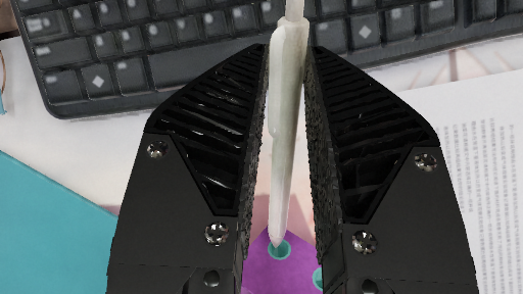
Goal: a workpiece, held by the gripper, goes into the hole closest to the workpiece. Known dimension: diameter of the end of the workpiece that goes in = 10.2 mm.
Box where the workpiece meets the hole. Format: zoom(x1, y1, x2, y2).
zoom(230, 180, 340, 290)
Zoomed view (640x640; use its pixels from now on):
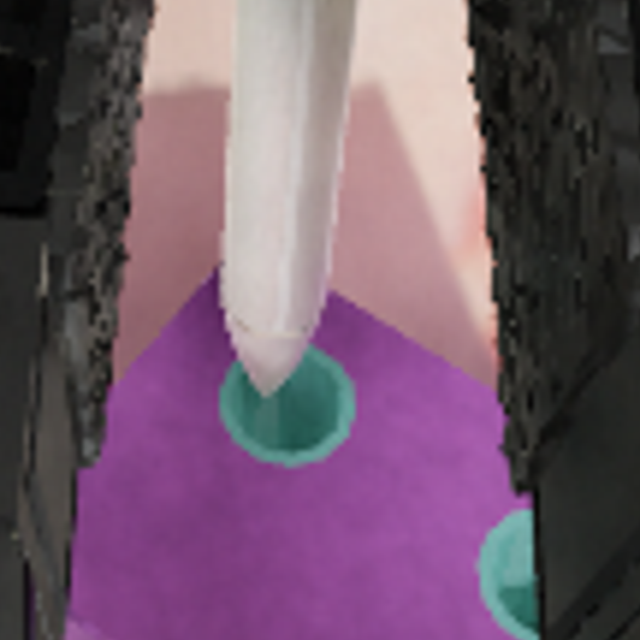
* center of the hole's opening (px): [287, 401]
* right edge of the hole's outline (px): [343, 406]
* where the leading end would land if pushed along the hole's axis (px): [265, 404]
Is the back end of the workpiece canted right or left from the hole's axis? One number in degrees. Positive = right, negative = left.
+0.6
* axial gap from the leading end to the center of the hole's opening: 3.0 mm
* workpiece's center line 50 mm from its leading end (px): [289, 73]
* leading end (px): [266, 389]
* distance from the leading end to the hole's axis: 2.4 mm
